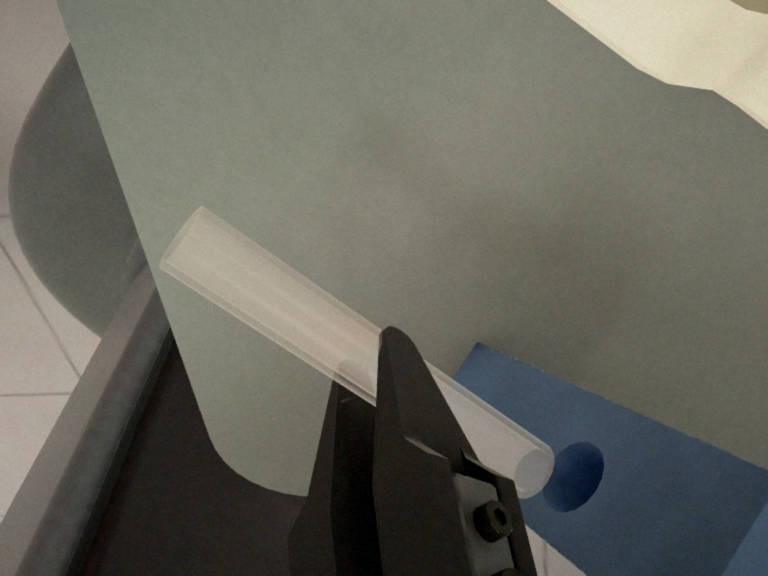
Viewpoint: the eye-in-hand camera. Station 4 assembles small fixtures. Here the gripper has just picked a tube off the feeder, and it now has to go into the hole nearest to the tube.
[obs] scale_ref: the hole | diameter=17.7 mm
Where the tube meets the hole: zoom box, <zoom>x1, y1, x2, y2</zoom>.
<zoom>480, 336, 720, 576</zoom>
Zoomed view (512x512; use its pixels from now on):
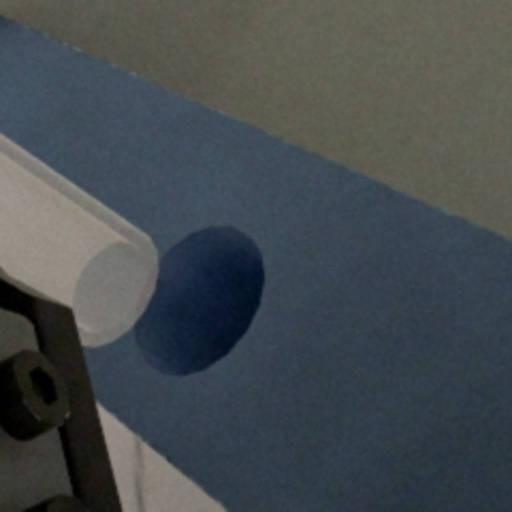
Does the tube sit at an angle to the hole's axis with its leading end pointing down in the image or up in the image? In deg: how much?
Up, 1.0°
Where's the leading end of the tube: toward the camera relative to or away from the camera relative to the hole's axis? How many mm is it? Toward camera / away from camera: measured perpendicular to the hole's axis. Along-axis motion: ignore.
Toward, 6 mm
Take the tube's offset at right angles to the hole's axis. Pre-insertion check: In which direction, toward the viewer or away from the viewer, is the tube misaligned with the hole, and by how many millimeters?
Toward the viewer, 6 mm
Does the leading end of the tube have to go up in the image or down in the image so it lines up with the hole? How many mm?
Up, 4 mm
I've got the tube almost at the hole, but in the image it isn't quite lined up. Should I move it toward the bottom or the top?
top
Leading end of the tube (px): (109, 286)
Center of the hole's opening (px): (197, 299)
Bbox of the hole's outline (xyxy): [134, 225, 264, 376]
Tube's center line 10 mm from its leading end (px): (39, 240)
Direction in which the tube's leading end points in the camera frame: [0.76, 0.55, 0.36]
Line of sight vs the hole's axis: 49.7°
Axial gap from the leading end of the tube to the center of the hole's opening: 15 mm
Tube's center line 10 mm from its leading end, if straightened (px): (40, 238)
